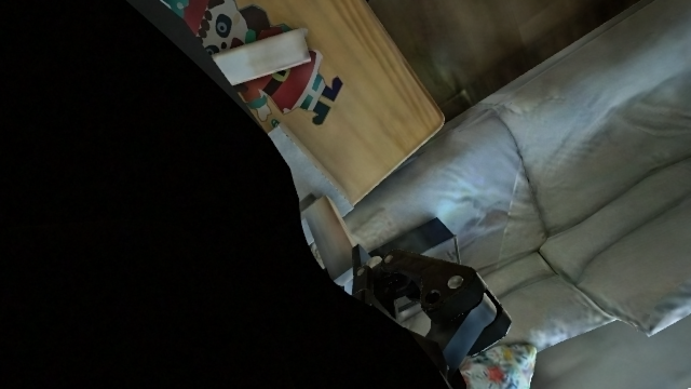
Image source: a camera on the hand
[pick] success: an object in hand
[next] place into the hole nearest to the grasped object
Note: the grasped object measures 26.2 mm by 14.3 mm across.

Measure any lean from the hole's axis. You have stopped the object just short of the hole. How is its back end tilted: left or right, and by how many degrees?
Right, 14°
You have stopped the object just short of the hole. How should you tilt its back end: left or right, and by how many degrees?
Left, 14°
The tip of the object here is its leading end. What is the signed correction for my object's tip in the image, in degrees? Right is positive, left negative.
14°
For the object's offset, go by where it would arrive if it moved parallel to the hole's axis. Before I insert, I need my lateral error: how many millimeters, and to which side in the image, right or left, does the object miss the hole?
12 mm, right
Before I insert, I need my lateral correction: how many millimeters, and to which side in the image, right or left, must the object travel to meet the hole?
12 mm, left
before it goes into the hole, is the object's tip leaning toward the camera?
yes
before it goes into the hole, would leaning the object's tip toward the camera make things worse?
yes
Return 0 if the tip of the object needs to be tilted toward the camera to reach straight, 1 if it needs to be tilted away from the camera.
1
